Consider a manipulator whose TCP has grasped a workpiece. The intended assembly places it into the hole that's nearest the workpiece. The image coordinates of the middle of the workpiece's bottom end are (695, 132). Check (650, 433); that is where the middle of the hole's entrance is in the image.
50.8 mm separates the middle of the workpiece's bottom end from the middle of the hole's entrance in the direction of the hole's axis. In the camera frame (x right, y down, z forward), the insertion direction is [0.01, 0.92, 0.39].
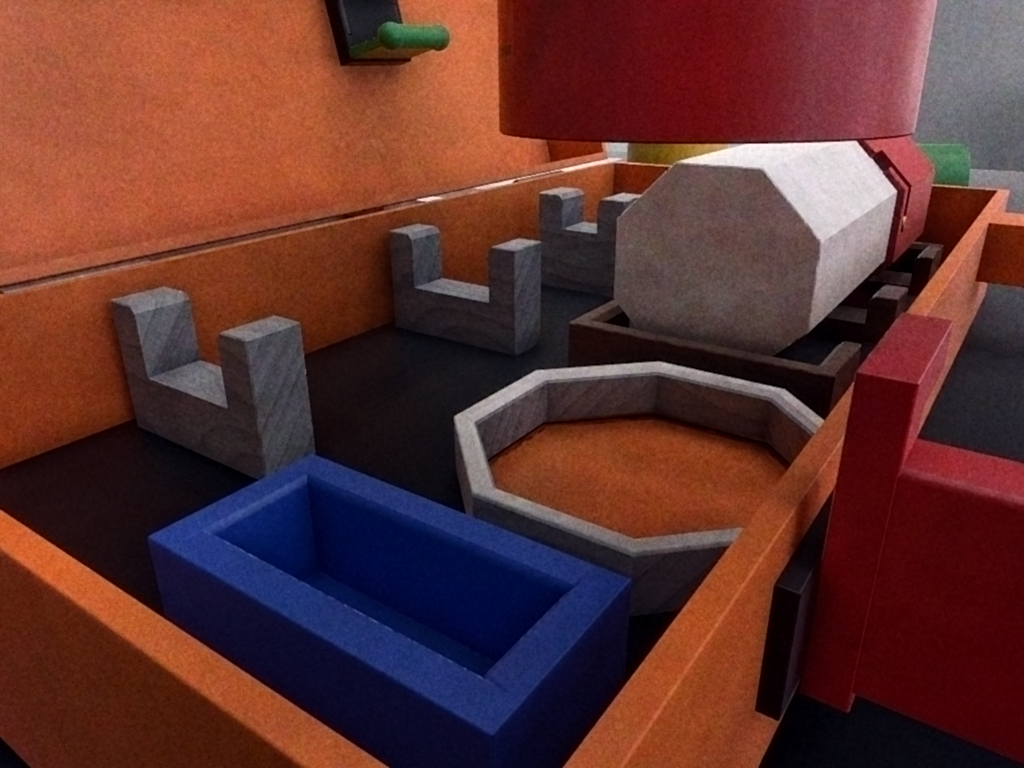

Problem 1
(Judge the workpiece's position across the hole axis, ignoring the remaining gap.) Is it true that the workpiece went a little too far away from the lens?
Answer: No
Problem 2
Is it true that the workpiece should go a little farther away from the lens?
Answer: Yes
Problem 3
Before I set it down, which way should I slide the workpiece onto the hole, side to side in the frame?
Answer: Left
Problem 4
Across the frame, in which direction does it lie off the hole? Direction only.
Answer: right
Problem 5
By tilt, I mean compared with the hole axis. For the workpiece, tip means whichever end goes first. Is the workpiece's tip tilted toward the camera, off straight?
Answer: Yes.
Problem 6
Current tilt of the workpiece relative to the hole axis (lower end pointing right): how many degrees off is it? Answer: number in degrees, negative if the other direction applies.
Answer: 1
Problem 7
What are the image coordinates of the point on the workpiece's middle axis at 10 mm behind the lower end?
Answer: (700, 56)
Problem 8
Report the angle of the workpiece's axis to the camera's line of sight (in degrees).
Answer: 87
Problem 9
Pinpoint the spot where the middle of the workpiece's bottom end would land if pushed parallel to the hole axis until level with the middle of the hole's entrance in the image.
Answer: (669, 448)
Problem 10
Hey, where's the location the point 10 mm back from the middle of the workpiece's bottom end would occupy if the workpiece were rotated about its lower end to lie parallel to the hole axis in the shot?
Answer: (701, 56)
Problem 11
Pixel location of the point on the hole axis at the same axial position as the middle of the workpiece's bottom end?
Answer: (671, 129)
